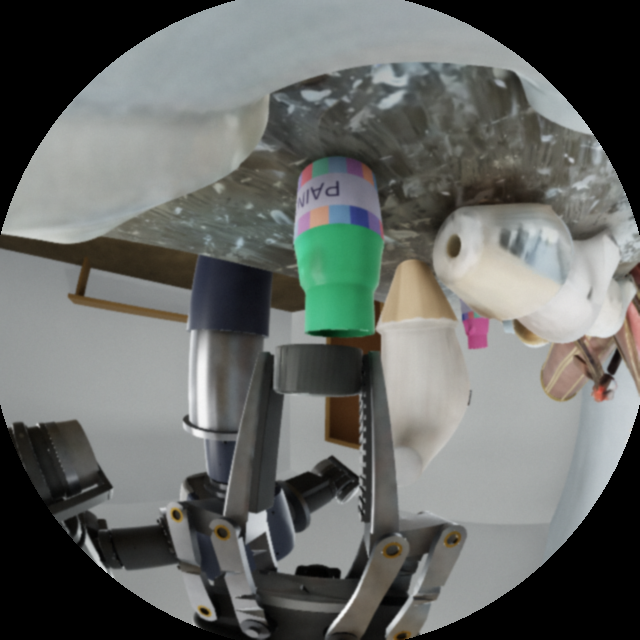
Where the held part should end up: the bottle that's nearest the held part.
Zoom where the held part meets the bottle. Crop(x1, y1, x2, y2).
crop(240, 290, 410, 460)
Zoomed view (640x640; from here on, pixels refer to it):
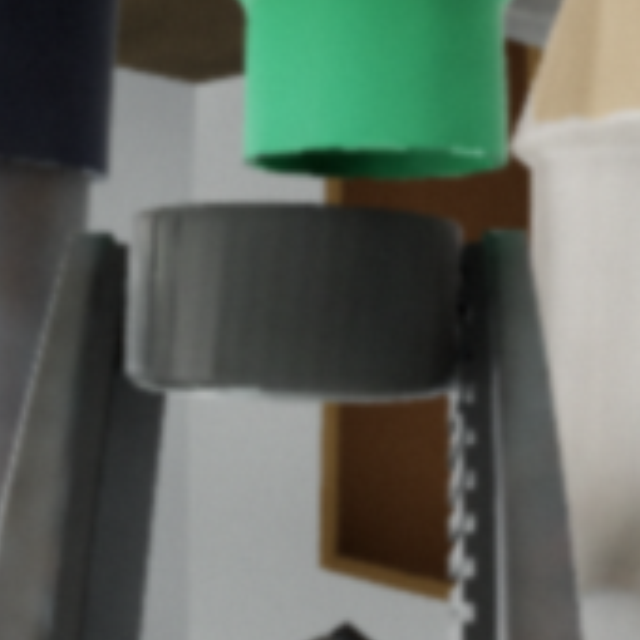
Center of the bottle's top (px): [375, 164]
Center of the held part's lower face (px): [296, 227]
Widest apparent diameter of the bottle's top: 266 px
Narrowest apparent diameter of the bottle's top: 33 px
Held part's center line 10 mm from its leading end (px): [293, 320]
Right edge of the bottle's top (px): [507, 165]
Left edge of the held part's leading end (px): [134, 222]
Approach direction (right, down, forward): [0.01, -0.98, 0.18]
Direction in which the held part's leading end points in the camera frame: [0.03, -0.97, 0.25]
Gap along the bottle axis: 6.6 mm
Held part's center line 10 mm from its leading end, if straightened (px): [294, 320]
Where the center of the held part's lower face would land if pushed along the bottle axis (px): [297, 166]
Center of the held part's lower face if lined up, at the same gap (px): [375, 227]
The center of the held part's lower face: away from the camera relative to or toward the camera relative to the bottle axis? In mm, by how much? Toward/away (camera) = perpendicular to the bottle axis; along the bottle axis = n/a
Unclear from this view: probably between 5.0 mm toward and 8.0 mm away. A closer look or another angle would help.
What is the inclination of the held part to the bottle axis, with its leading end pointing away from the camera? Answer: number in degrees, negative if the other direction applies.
4
